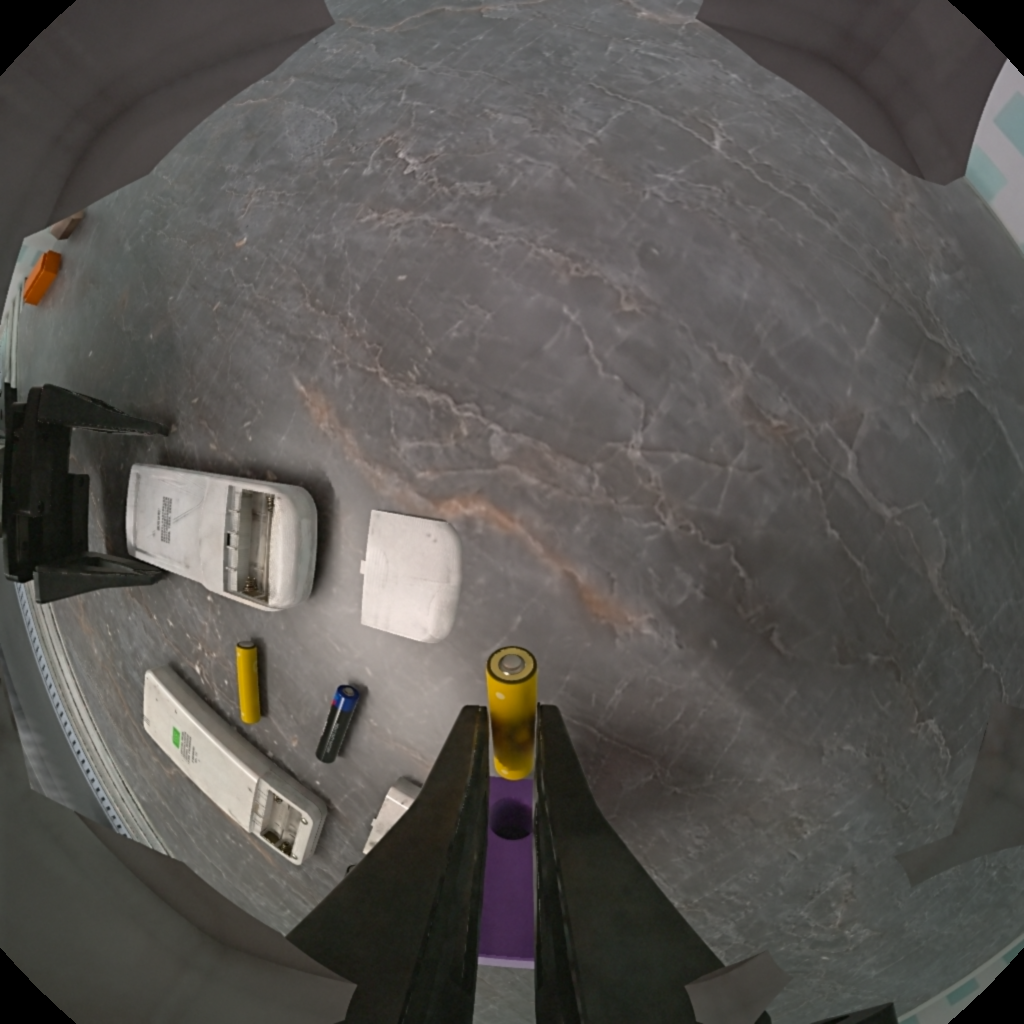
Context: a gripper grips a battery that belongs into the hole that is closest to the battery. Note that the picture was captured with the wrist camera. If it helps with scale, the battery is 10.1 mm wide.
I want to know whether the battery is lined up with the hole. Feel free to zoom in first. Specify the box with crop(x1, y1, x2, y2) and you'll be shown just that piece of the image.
crop(390, 660, 610, 880)
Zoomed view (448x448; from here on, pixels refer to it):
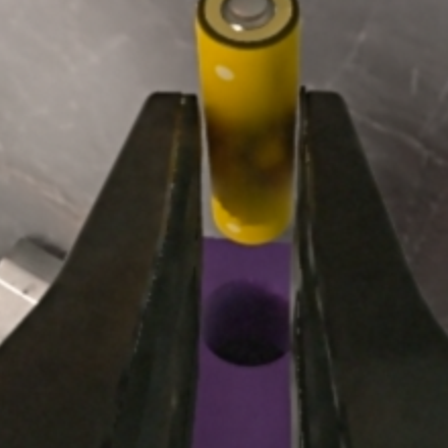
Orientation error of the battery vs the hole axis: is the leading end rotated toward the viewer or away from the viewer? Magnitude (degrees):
1° away
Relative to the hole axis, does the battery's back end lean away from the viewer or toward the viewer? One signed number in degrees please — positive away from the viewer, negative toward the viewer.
-1
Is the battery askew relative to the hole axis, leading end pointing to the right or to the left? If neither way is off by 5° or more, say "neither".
neither
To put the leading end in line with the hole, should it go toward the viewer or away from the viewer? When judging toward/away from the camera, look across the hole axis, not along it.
toward
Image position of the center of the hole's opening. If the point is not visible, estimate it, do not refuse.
[249, 321]
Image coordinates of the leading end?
[253, 214]
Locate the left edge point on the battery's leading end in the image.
[213, 214]
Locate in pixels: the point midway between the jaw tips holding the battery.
[252, 140]
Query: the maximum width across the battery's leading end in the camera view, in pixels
79
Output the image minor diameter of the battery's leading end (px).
66
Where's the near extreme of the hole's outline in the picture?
[248, 366]
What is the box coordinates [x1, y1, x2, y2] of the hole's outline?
[198, 277, 301, 366]
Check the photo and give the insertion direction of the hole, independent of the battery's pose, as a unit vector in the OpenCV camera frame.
[-0.01, 0.87, 0.50]
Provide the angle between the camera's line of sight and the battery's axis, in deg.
28
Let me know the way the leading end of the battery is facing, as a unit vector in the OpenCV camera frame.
[0.01, 0.86, 0.51]
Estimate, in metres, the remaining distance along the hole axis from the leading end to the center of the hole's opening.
0.0249 m
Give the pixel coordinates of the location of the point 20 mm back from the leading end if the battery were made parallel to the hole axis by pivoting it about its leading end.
[254, 131]
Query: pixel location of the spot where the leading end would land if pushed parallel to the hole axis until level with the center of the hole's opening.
[251, 291]
